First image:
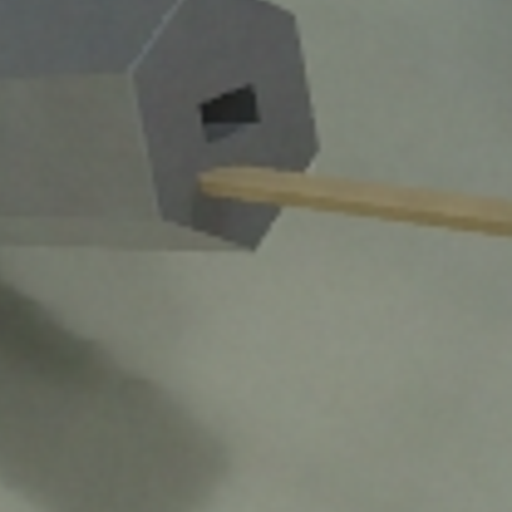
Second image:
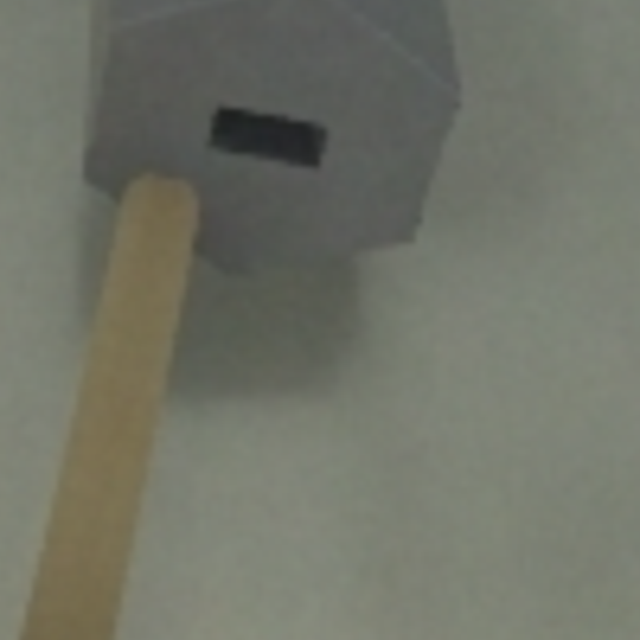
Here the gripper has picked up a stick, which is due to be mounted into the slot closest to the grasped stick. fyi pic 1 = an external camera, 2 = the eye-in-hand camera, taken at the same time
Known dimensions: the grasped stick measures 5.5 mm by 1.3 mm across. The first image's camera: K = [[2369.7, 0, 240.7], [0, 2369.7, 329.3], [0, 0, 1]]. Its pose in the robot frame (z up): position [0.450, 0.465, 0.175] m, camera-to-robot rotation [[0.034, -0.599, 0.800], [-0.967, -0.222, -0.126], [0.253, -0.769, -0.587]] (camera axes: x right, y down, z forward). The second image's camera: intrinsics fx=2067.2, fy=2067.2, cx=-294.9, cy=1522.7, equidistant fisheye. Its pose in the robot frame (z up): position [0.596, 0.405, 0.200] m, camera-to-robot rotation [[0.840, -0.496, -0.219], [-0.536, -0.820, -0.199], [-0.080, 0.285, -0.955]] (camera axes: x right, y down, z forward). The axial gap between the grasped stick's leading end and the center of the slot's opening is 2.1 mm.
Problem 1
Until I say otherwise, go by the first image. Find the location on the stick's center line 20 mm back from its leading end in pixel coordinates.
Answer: (355, 197)
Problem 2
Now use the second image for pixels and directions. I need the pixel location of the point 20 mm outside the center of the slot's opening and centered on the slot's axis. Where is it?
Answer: (274, 298)
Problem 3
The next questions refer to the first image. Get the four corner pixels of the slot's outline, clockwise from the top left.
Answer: (198, 103), (252, 82), (260, 122), (206, 144)
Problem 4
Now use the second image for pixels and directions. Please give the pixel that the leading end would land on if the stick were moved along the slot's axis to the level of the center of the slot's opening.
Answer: (166, 169)
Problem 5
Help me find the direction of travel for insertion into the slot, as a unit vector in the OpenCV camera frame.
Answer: [0.15, -0.95, 0.27]
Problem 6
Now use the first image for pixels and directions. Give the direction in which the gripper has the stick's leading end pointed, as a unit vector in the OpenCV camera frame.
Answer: [-0.68, -0.14, 0.72]
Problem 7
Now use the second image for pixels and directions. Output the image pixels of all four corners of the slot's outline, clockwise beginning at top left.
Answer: (216, 105), (330, 127), (318, 169), (206, 148)
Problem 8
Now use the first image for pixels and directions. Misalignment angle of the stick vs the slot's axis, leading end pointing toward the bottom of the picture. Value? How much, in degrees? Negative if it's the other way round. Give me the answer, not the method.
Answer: -5
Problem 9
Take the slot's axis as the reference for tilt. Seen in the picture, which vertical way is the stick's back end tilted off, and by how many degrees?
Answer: Down, 5°
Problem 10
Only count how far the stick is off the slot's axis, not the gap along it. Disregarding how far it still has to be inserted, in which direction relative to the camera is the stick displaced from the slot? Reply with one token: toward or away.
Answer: toward
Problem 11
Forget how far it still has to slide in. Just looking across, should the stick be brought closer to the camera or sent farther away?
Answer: farther away
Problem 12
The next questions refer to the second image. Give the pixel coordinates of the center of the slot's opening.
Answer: (268, 137)
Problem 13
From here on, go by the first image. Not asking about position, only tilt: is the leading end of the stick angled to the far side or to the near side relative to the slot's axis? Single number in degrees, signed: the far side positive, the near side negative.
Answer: 5
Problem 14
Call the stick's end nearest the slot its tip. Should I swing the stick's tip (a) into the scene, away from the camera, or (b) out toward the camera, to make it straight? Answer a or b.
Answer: b
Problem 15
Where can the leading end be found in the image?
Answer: (210, 177)
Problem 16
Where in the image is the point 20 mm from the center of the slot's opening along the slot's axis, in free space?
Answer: (386, 110)
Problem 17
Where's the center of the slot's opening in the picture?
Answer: (230, 113)
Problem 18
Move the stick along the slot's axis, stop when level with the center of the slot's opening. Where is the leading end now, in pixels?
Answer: (194, 177)
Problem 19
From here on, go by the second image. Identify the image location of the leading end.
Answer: (165, 184)
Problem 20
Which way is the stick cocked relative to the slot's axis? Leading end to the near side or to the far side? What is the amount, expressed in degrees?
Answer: 2 deg to the near side
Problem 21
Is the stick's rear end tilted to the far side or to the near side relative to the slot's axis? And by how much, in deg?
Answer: 2 deg to the far side
